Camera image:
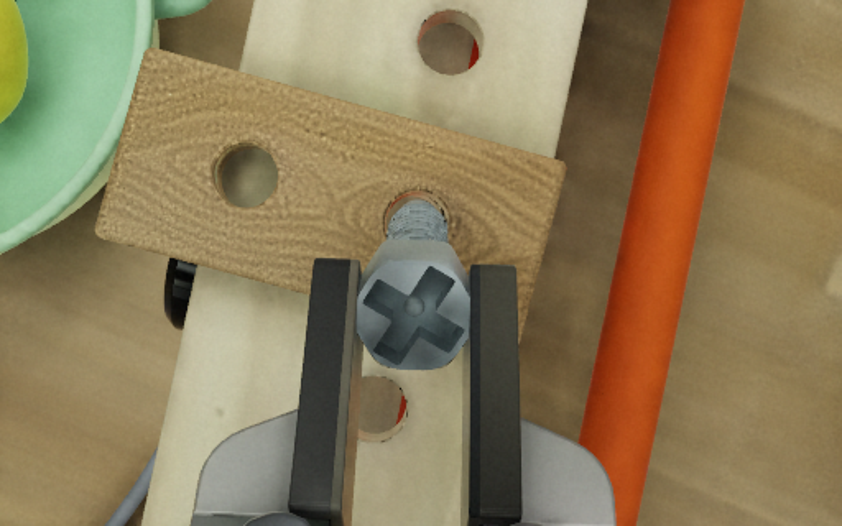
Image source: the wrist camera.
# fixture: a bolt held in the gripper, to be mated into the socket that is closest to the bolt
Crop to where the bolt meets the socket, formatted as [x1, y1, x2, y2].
[320, 130, 500, 310]
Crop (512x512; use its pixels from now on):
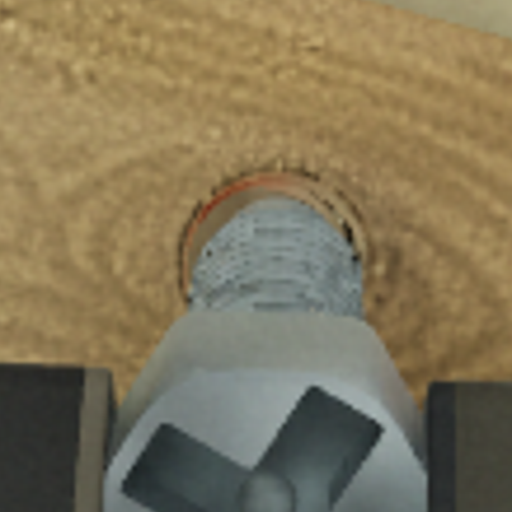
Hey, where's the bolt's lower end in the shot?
(278, 254)
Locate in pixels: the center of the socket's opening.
(275, 264)
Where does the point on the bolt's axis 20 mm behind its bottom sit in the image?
(274, 339)
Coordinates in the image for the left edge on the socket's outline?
(182, 264)
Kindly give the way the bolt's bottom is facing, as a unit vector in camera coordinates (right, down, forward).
[0.01, -0.31, 0.95]
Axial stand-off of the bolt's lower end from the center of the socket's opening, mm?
Hard to tell when looking along the axis: roughly 0 to 12 mm. A side view would settle it.
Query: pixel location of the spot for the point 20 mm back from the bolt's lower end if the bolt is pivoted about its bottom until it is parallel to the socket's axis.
(284, 235)
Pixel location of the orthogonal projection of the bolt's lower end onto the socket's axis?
(277, 259)
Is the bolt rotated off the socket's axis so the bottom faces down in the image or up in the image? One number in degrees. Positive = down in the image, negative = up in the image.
-19
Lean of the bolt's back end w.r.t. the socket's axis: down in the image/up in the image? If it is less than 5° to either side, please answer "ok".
down
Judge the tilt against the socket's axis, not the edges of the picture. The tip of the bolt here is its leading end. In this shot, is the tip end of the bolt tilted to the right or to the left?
It's tilted to the right.
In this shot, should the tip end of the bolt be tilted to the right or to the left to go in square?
It should be tilted to the left.
